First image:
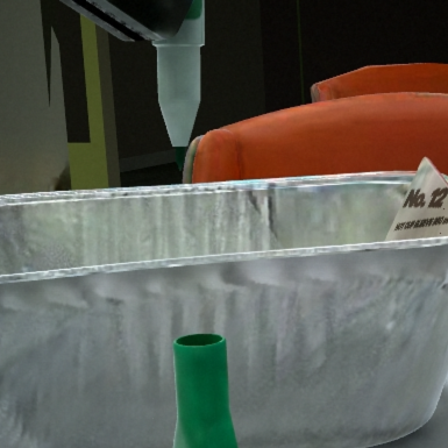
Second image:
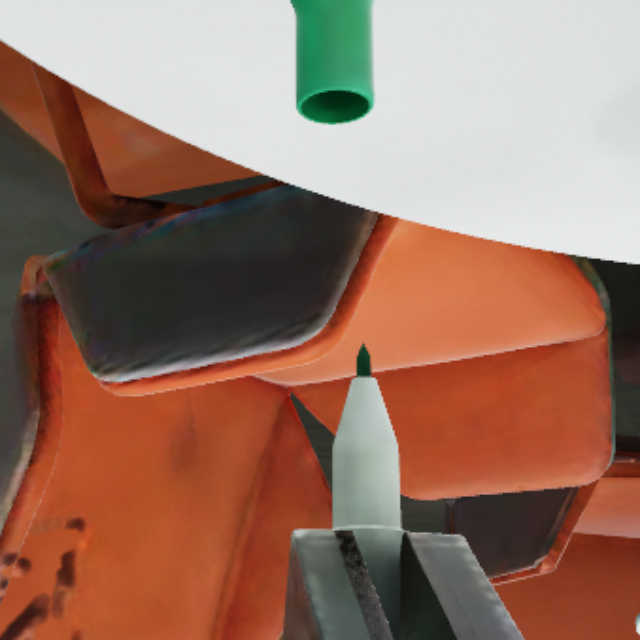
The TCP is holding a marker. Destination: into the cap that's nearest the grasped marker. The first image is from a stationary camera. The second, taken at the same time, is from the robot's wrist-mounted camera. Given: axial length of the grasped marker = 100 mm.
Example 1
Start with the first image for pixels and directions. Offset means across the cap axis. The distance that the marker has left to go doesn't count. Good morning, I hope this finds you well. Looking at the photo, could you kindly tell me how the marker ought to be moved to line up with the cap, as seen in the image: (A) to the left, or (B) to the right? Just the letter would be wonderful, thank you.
B
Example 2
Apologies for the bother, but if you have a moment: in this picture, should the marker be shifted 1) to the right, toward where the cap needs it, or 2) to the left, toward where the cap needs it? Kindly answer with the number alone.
1
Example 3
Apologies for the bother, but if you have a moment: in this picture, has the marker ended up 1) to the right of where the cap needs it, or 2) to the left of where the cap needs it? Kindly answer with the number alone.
2
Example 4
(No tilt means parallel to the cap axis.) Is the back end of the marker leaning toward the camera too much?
No
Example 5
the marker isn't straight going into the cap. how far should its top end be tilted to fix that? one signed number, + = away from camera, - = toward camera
-2°
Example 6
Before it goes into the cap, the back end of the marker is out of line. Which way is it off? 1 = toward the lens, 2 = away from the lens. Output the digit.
2
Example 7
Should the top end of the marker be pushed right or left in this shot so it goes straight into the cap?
Left.
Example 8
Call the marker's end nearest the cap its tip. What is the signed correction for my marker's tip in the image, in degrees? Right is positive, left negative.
3°
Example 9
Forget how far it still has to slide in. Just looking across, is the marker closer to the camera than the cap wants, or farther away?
farther away
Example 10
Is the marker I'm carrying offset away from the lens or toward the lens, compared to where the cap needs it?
It's offset away from the lens.
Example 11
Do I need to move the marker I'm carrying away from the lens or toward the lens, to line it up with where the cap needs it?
I need to move it toward the lens.
